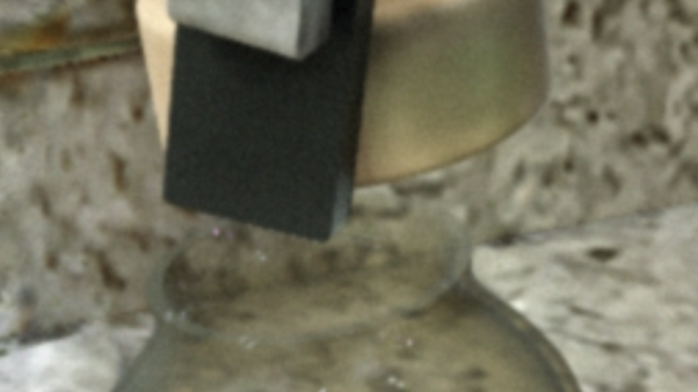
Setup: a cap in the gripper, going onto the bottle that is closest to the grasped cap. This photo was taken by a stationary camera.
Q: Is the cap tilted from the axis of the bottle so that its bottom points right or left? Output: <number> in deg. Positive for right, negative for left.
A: 1

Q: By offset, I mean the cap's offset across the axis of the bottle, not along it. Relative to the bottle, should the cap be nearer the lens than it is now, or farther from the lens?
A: Nearer

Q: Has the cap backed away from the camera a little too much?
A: Yes

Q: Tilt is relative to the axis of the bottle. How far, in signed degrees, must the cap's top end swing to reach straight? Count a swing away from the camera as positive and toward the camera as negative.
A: -2°

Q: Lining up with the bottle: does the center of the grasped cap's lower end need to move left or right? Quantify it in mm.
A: 8.9 mm left

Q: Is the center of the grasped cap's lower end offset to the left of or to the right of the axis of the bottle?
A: Right
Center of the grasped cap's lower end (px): (360, 117)
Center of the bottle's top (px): (309, 263)
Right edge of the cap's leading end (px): (554, 85)
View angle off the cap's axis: 69°
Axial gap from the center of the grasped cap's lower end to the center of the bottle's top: 12.4 mm
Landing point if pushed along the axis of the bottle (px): (372, 206)
